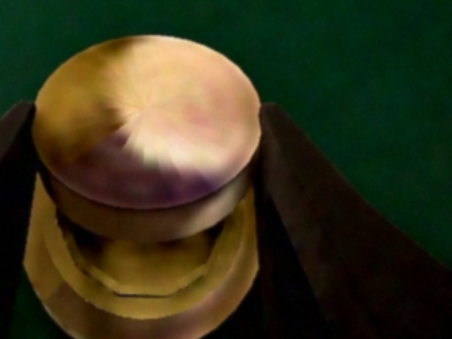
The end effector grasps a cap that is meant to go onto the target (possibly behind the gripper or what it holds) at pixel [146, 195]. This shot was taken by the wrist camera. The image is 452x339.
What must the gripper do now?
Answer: Swing the cap's top 12.3° to the right and 21.4° nearer to the camera, pivoting on its leading end. Move the cap 2.7 mm to the right and 6.3 mm nearer to the camera. Then guide it straight on.
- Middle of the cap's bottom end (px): [147, 142]
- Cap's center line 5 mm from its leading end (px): [147, 122]
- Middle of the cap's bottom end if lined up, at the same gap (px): [151, 180]
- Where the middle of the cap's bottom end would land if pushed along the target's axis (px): [143, 158]
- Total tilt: 24.6°
